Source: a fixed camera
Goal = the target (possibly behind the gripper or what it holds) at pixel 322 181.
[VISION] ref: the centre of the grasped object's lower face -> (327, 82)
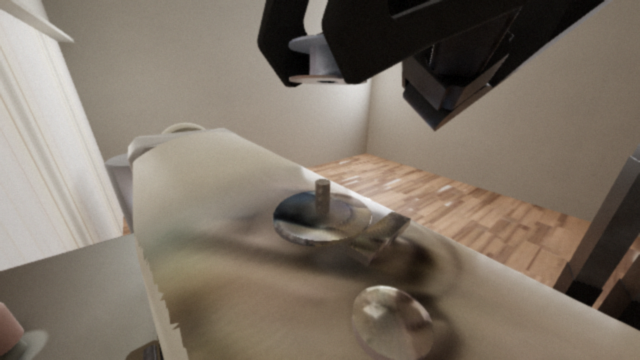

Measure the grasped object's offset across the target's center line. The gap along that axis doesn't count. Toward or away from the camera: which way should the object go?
Away from the camera
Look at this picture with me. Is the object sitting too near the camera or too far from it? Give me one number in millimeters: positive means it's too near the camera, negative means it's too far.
+7.9 mm
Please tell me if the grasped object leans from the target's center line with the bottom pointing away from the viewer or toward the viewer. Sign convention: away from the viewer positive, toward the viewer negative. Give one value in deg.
-4
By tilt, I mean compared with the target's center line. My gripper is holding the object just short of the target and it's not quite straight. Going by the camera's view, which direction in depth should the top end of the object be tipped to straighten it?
Toward the camera
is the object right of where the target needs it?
yes
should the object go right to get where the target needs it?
no
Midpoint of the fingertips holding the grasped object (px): (302, 63)
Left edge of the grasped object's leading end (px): (289, 81)
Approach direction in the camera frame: [-0.01, 0.92, 0.39]
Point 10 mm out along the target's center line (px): (323, 155)
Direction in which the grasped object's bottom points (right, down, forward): [-0.02, 0.94, 0.33]
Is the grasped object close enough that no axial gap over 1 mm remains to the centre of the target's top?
No
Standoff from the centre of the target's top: 33.2 mm
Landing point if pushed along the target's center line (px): (325, 191)
